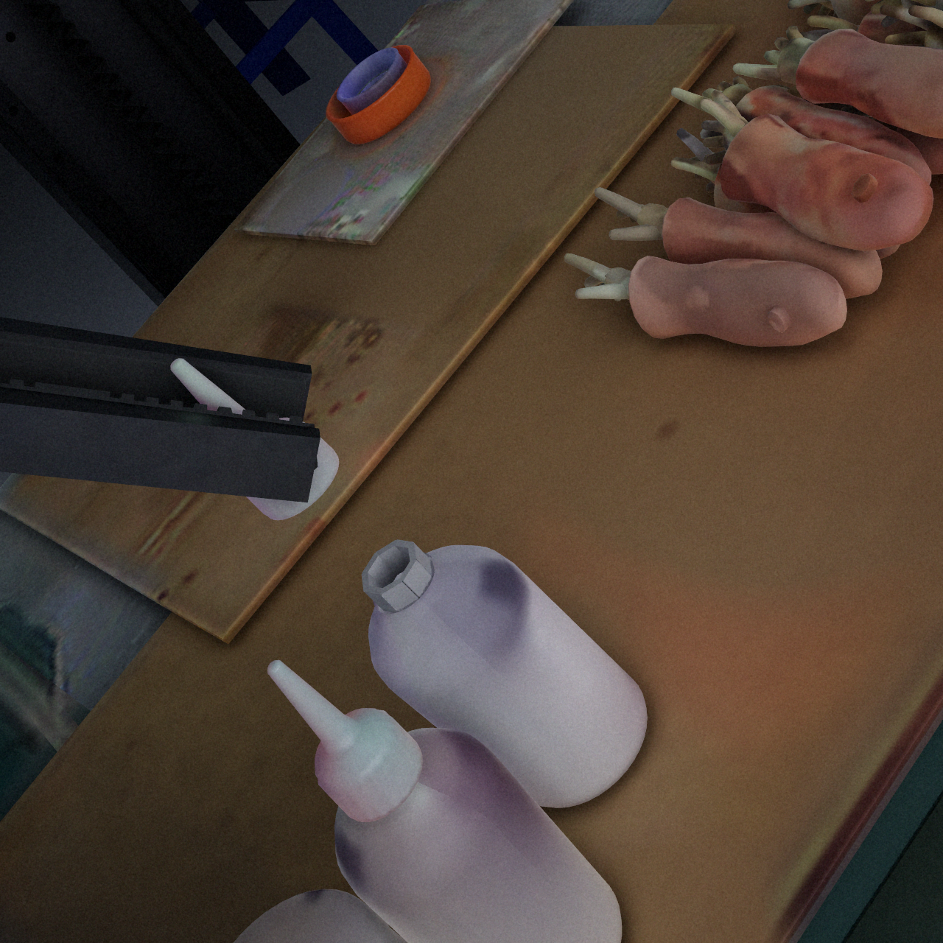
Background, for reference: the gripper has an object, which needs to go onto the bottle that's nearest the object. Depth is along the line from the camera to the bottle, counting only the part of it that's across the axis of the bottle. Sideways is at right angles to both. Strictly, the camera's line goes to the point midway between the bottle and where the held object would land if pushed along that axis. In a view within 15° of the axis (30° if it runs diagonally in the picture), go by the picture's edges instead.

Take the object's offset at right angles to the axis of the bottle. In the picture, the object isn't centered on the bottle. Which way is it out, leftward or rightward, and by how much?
Leftward, 1 mm

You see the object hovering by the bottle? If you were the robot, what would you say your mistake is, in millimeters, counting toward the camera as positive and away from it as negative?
-3 mm

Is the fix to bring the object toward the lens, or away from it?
Toward the lens, 3 mm.
